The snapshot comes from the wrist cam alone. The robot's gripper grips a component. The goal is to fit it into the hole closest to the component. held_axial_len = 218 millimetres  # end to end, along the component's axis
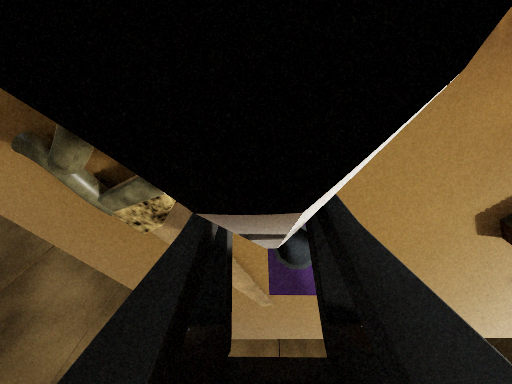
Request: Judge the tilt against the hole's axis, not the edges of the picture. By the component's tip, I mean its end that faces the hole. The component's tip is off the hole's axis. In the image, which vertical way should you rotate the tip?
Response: Down
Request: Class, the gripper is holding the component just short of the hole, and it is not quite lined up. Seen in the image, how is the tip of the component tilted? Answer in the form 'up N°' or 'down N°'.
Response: up 7°
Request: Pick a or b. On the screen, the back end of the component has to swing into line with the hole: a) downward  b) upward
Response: b
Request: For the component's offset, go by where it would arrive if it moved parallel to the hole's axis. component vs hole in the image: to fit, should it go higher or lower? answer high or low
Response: low
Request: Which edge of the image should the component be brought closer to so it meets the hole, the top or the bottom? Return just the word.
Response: bottom
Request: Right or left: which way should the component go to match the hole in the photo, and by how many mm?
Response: Right, 23 mm
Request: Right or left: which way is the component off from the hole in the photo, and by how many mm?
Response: Left, 23 mm
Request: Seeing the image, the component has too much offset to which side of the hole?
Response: The left
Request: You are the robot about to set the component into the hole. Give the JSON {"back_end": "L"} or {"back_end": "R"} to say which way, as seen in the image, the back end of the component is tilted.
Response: {"back_end": "R"}
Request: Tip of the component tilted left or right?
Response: Left
